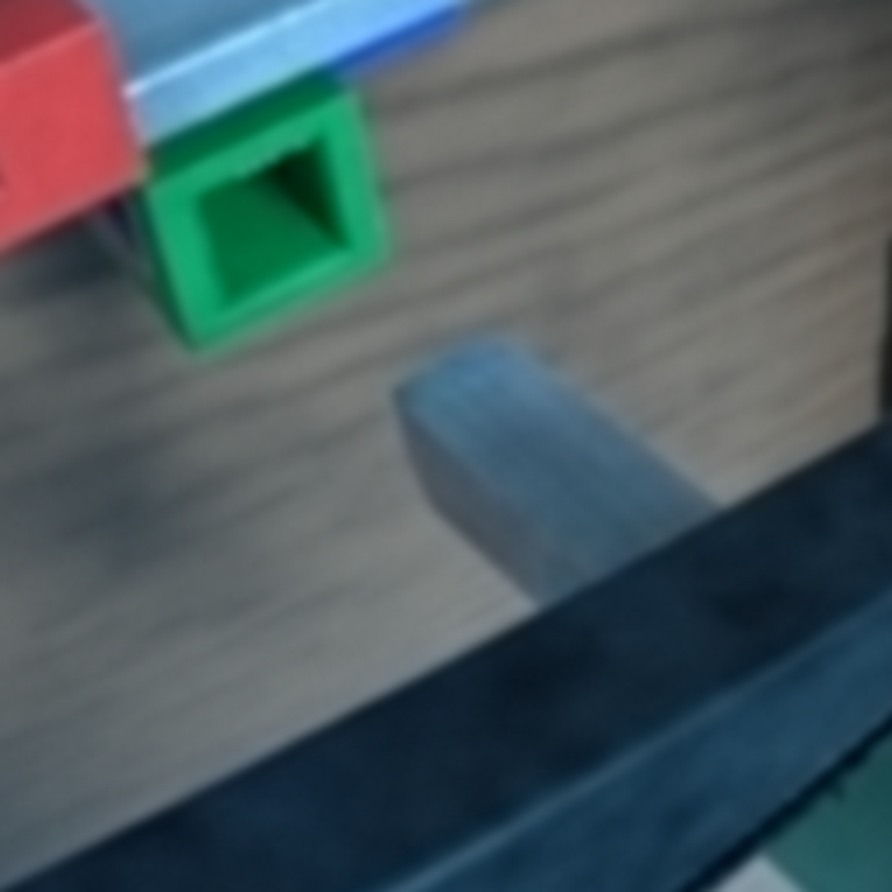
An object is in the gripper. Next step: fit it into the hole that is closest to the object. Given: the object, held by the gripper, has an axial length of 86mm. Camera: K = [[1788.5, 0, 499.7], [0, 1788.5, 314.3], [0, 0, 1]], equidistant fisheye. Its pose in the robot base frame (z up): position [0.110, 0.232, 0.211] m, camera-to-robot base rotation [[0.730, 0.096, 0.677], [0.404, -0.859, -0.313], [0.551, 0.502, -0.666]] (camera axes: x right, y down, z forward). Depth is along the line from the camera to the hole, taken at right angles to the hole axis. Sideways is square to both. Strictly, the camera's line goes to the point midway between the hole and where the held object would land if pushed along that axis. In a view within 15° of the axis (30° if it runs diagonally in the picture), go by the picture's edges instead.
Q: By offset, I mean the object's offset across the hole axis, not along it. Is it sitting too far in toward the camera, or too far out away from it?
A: Too far out away from it

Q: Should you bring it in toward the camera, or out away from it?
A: In toward the camera

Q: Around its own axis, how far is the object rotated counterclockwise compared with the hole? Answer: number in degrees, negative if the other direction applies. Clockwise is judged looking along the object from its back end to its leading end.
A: 0

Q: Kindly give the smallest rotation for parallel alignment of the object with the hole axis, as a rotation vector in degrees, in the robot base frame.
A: [2, -3, 0]

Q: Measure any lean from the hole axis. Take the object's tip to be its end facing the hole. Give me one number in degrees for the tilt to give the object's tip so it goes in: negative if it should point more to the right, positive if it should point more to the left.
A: -3°

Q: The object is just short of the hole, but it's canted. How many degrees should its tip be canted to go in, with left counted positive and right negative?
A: -3°

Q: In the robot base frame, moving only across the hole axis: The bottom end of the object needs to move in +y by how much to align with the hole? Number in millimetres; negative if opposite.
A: 4.7

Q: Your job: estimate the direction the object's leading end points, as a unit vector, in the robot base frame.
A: [-0.05, -0.04, -1.00]

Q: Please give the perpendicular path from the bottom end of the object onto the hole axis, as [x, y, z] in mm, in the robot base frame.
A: [-8.0, 4.7, 0.0]

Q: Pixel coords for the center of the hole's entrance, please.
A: (273, 227)

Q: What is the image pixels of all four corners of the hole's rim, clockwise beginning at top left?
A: (191, 200), (322, 137), (348, 251), (224, 314)

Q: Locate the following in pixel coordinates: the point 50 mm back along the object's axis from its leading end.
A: (773, 682)

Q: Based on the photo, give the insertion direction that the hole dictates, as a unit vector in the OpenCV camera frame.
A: [-0.55, -0.50, 0.67]

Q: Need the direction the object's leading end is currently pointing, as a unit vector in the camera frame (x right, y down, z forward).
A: [-0.60, -0.47, 0.64]

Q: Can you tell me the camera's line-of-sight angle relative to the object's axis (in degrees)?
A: 50 degrees

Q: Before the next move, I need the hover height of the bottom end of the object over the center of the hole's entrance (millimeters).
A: 27.4 mm

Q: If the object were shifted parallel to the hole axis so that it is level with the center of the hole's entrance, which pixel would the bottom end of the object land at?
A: (314, 271)

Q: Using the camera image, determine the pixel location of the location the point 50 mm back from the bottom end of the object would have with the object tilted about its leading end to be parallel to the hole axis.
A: (745, 703)
